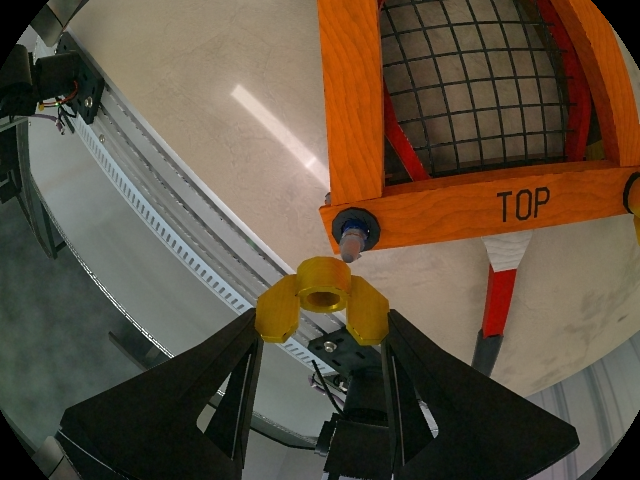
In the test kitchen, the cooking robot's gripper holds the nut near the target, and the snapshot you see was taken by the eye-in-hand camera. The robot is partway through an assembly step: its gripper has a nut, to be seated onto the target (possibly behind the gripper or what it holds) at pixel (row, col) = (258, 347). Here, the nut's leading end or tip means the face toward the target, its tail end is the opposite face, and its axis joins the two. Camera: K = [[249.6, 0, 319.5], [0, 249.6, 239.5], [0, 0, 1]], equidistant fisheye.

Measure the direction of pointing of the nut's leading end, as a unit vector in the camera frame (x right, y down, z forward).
[0.03, -0.74, 0.67]
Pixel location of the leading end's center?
(323, 271)
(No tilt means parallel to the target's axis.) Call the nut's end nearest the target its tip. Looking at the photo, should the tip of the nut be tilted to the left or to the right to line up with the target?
To the right.
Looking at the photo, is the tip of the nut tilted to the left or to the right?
To the left.
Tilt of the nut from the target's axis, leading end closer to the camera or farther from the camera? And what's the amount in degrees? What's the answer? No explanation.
13 deg closer
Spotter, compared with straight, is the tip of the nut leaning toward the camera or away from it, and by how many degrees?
Toward the camera, 13°
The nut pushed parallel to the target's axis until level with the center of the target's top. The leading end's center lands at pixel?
(329, 257)
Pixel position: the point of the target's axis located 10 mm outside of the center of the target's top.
(343, 272)
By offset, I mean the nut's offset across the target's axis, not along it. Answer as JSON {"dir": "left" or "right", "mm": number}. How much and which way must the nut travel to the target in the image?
{"dir": "right", "mm": 7.8}
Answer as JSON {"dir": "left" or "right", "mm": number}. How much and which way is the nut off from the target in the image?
{"dir": "left", "mm": 7.8}
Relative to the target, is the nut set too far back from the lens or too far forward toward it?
Too far back from the lens, 2.7 mm.
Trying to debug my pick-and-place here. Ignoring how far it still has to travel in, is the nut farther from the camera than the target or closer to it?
Farther
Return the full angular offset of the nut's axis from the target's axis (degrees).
21
